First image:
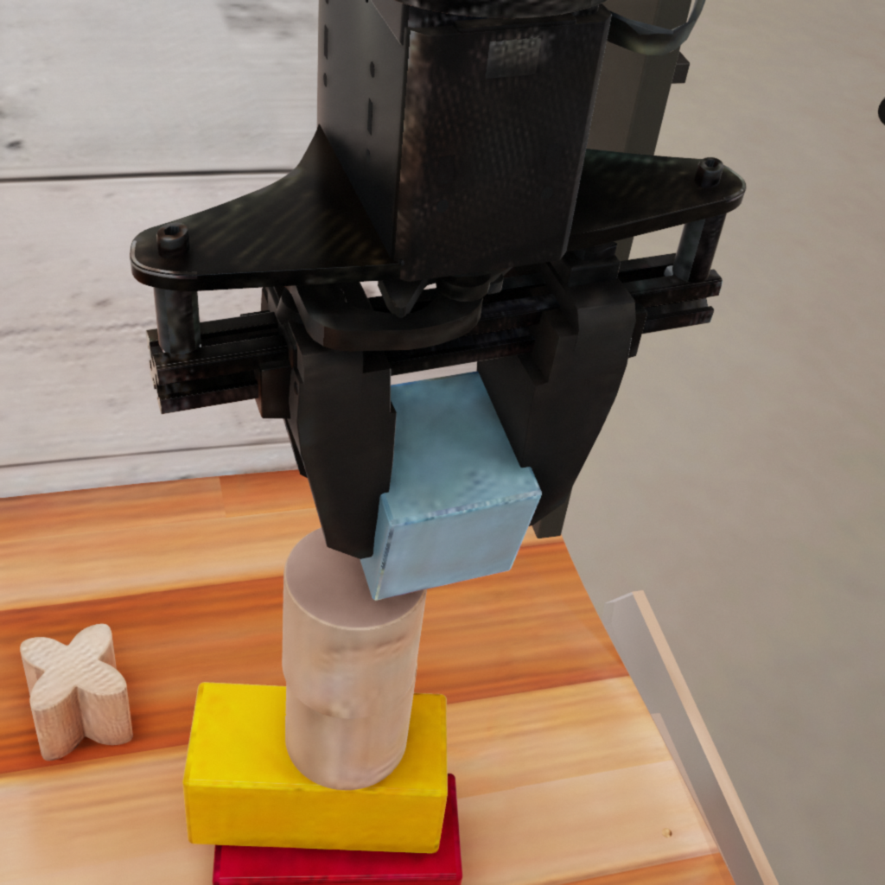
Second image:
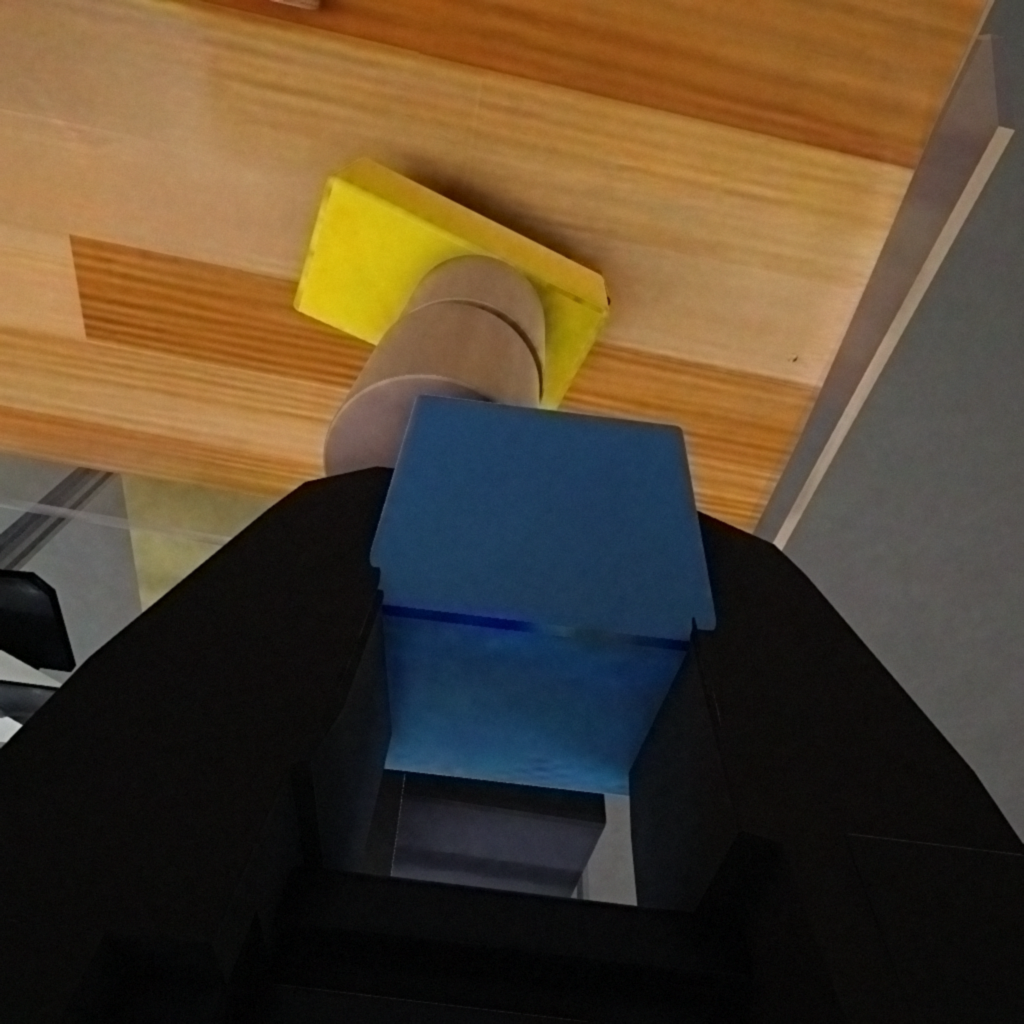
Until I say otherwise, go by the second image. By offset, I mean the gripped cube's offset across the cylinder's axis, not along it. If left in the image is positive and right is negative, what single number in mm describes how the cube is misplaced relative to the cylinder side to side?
-13.7 mm
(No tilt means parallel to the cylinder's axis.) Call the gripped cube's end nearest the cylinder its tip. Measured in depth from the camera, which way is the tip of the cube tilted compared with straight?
Toward the camera
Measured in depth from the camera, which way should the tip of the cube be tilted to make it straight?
Away from the camera
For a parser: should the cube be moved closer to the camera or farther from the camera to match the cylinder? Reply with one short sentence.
It should be moved farther from the camera.
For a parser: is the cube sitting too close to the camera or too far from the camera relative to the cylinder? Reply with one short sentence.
It is too close to the camera.
